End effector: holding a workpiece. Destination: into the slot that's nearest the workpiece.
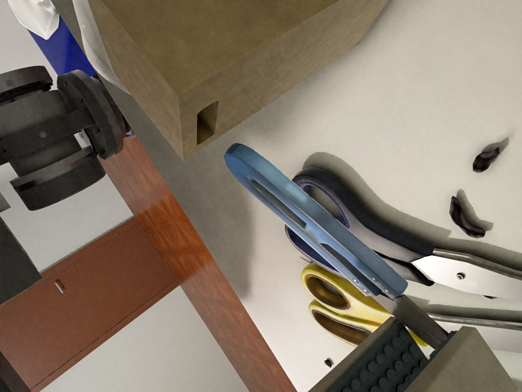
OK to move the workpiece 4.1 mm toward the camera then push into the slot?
Not yet. Tilt the workpiece's tail end 10 degrees left and 2 degrees toward the camera, pivoting on its leading end. Then make that move, and push it straight in.
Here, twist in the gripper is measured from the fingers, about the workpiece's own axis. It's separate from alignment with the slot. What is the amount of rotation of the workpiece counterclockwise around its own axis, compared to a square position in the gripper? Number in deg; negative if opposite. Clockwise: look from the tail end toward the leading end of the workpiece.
4
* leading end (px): [227, 150]
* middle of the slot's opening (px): [206, 124]
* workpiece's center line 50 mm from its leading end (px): [342, 251]
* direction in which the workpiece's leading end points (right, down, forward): [-0.75, -0.66, 0.05]
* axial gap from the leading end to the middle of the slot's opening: 9.7 mm
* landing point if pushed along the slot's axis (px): [209, 127]
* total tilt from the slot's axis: 10 degrees
